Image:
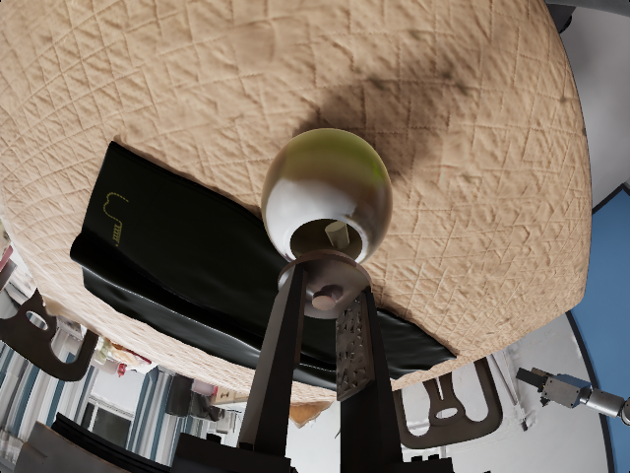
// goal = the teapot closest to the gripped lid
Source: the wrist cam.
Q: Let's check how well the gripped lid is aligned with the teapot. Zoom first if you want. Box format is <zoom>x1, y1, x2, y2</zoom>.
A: <zoom>240, 190, 390, 340</zoom>
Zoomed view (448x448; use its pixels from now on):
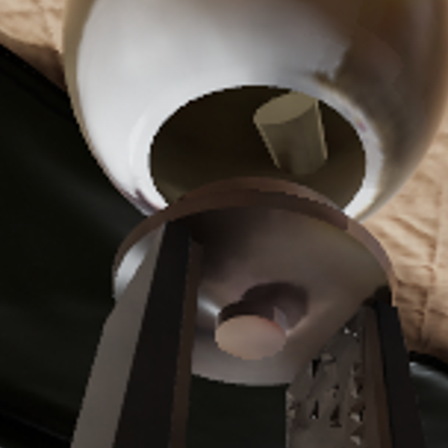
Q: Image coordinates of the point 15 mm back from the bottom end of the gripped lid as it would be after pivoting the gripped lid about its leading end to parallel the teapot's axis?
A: (253, 330)
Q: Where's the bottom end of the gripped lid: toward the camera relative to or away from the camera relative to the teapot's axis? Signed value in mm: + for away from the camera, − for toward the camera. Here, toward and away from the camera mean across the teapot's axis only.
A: 2.7
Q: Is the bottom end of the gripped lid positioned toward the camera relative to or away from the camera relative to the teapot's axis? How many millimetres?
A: away, 2.7 mm
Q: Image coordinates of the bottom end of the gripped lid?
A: (255, 255)
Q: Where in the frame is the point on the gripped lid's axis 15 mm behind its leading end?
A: (251, 325)
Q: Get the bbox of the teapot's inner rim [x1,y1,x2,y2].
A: [148, 84, 366, 239]
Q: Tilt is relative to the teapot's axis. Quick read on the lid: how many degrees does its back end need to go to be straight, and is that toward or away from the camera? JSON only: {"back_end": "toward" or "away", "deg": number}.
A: {"back_end": "away", "deg": 5}
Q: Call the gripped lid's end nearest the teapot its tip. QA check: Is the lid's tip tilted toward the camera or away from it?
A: The tip is tilted 5° away from the camera.
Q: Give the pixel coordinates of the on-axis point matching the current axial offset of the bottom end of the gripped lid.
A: (254, 245)
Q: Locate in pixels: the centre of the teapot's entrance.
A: (257, 169)
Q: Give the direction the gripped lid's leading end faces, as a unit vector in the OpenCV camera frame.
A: [0.07, -0.62, 0.78]
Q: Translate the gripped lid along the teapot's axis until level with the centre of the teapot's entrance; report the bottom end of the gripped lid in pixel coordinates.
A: (257, 179)
